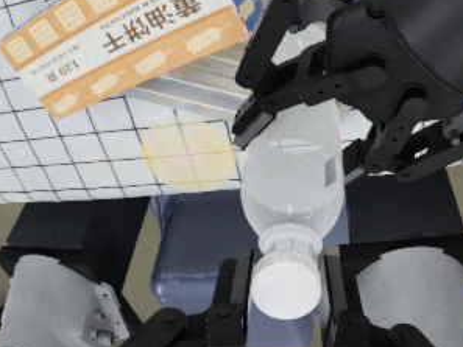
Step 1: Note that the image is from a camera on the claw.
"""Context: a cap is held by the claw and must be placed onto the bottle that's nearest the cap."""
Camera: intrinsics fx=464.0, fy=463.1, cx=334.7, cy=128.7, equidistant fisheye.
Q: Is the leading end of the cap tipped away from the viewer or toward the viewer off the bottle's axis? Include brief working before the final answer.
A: If it were straight, the cap would be seen about 56° from end-on
It's seen about 32° from end-on
Its tail end leans 56 - 32 = 24° toward the viewer, so its leading end points away from the viewer
Answer: away
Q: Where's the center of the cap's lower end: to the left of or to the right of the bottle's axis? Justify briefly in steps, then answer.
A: Leading end at (286, 277), bottle at (291, 265)
Gap along the axis ≈ 11.9 mm
Pushed straight on, it lands at (286, 256)
Its miss has a component of 5.0 px to the left
Scale that way ≈ 2.19 px/mm
Offset = 5.0 / 2.19 = 2.3 mm
Answer: left
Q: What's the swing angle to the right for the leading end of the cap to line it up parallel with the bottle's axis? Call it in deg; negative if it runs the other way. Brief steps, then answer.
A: Leading end at (286, 277)
10 mm back along its center line: (286, 290)
If it were straight, that would be at (285, 297)
The difference has a component of 0.4 px to the right
At about 2.39 px/mm, that's 0.4 / 2.39 = 0.2 mm
Its tail end leans asin(0.2 / 10) = 1° that way, so its leading end points to the left
Answer: 1
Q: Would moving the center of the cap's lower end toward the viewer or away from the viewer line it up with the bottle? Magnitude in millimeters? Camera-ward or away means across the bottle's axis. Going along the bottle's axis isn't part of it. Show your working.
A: Leading end at (286, 277), bottle at (291, 265)
Gap along the axis ≈ 11.9 mm
Pushed straight on, it lands at (286, 256)
Its miss has a component of 9.1 px toward the viewer
Scale that way ≈ 1.28 px/mm
Offset = 9.1 / 1.28 = 7.1 mm
Answer: 7.1 mm away
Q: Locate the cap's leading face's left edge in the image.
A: (252, 276)
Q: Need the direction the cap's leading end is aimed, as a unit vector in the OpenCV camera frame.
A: [-0.09, -0.24, 0.97]
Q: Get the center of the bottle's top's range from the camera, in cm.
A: 21.8 cm
